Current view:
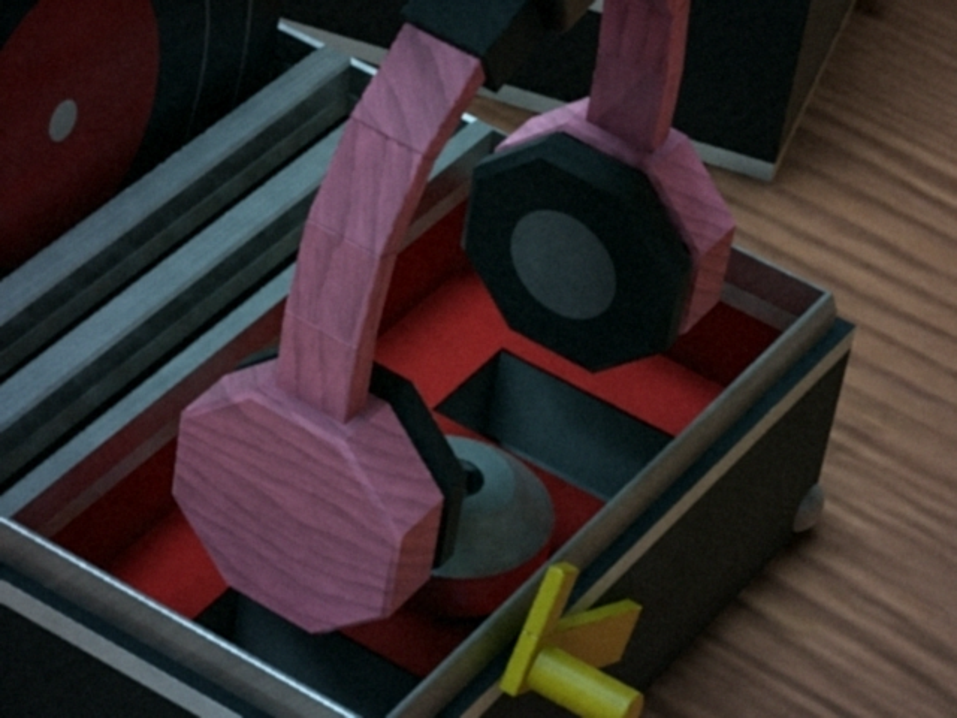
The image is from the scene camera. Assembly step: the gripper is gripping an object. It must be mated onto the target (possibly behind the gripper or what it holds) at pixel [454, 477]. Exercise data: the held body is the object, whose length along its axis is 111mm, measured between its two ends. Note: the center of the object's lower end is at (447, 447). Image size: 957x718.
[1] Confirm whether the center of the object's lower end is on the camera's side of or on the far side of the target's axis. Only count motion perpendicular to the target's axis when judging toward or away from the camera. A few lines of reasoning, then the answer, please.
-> Lower end at (447, 447), target at (454, 477)
Gap along the axis ≈ 8.5 mm
Pushed straight on, it lands at (441, 483)
Its miss has a component of 7.7 px towards the camera
Scale that way ≈ 3.67 px/mm
Offset = 7.7 / 3.67 = 2.1 mm
Final answer: camera's side
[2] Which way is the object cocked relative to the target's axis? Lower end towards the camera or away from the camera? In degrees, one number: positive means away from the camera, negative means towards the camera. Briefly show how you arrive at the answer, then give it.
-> If it were straight, the object would be seen about 50° from end-on
It's seen about 48° from end-on
Its upper end leans 50 - 48 = 2° towards the camera, so its lower end points away from the camera
Final answer: 2
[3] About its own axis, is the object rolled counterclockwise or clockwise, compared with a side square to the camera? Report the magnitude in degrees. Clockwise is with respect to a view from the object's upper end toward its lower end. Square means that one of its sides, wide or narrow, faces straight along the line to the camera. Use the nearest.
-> clockwise, 27°
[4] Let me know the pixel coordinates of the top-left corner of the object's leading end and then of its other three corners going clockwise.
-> (217, 582), (561, 273), (657, 323), (319, 642)
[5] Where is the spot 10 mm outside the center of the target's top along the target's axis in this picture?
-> (461, 434)
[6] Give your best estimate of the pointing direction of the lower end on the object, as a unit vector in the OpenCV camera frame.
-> [-0.13, 0.75, 0.65]
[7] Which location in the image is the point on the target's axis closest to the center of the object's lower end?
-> (460, 441)
